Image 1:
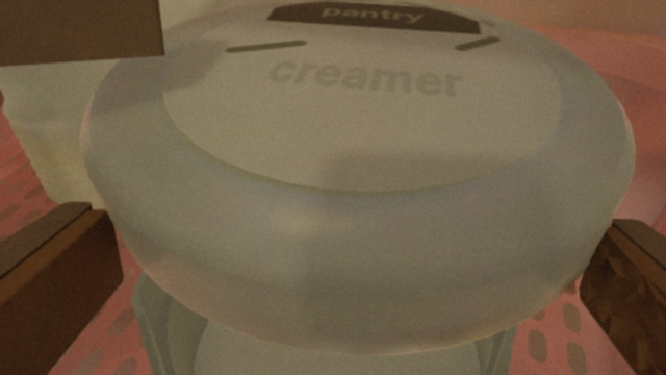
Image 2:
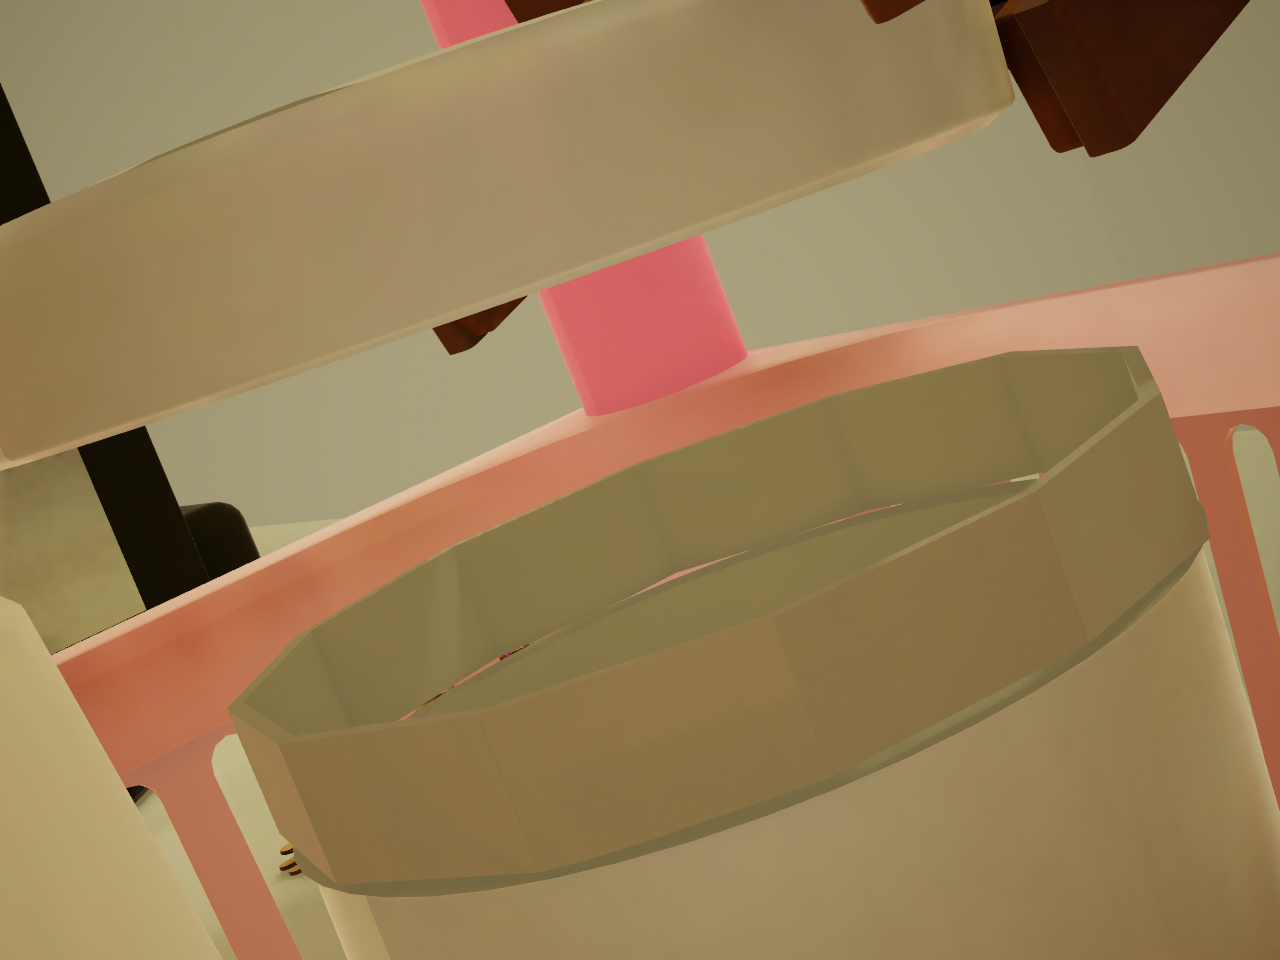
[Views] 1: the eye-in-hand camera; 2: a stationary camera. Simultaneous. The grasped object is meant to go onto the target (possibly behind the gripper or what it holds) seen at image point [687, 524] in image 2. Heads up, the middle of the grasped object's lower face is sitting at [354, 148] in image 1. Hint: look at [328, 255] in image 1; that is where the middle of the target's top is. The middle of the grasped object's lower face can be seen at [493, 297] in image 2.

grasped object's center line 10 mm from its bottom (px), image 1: [355, 104]
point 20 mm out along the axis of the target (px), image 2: [602, 300]
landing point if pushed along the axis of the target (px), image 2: [596, 562]
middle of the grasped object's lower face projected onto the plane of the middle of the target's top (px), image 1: [352, 235]
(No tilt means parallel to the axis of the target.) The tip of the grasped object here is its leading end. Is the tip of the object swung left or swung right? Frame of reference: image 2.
It's swung left.
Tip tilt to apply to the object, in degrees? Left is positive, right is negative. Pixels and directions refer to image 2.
-2°
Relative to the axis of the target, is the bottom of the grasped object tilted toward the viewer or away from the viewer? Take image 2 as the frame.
toward
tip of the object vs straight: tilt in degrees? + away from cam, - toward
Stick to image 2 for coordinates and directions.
-3°
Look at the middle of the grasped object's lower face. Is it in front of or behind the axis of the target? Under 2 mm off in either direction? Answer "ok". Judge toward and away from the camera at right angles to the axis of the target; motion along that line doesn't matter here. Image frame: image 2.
ok
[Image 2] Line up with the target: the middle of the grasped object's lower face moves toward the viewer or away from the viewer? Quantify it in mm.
1 mm away
